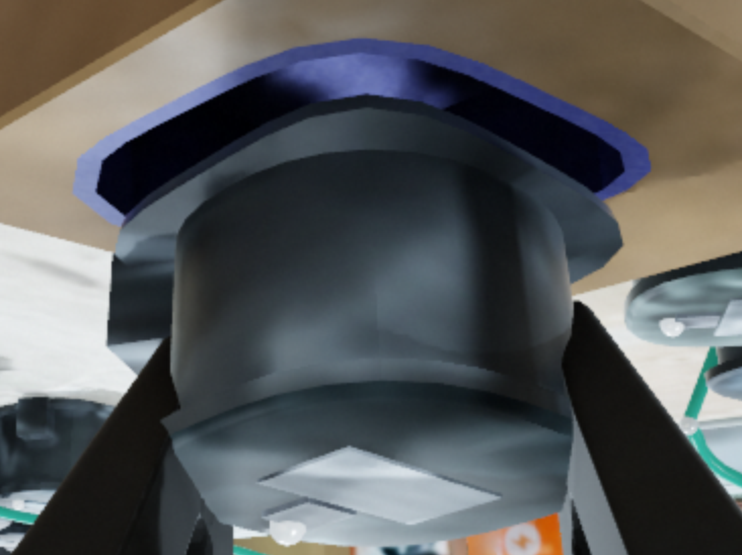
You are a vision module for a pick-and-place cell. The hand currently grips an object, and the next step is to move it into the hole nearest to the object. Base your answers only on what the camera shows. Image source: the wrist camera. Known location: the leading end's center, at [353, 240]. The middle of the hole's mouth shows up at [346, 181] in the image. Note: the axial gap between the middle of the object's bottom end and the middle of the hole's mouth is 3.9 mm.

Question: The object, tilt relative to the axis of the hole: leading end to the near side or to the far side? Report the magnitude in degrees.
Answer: far side, 8.7°
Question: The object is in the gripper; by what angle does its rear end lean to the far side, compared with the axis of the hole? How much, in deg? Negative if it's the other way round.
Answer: -8.7
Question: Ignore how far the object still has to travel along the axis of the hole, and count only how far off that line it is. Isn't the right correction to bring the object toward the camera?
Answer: Yes
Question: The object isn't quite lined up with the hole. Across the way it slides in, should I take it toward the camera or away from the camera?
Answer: toward
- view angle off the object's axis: 62.1°
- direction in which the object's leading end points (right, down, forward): [-0.01, -0.84, 0.55]
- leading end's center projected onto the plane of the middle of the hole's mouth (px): [351, 197]
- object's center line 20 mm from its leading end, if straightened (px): [362, 485]
